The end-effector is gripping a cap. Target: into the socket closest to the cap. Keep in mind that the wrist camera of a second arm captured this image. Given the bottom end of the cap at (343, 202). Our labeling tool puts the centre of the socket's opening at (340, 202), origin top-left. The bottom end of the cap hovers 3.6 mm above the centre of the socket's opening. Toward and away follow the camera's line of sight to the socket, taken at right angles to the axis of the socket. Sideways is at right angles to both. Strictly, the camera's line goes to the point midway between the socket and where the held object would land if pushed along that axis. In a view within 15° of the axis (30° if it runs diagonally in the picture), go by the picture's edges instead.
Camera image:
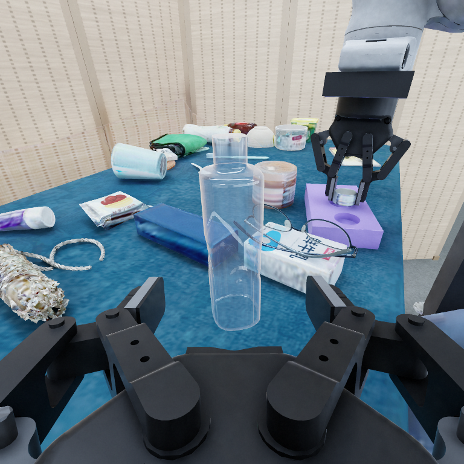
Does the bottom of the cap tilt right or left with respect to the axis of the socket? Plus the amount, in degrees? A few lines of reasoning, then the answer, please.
Bottom at (343, 202)
10 mm back along its center line: (344, 196)
If it were straight, that would be at (344, 196)
The difference has a component of 0.0 px right
At about 0.67 px/mm, that's 0.0 / 0.67 = 0.0 mm
Its top leans asin(0.0 / 10) = 0° that way
=> 0°
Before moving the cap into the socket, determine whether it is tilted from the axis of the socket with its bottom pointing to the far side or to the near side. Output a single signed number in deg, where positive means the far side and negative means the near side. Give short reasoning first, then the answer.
If it were straight, the cap would be seen about 67° from end-on
It's seen about 70° from end-on
Its top leans 70 - 67 = 3° to the far side, so its bottom points to the near side
=> -3
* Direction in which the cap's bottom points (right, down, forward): [0.00, 0.88, 0.48]
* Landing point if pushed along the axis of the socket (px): (343, 204)
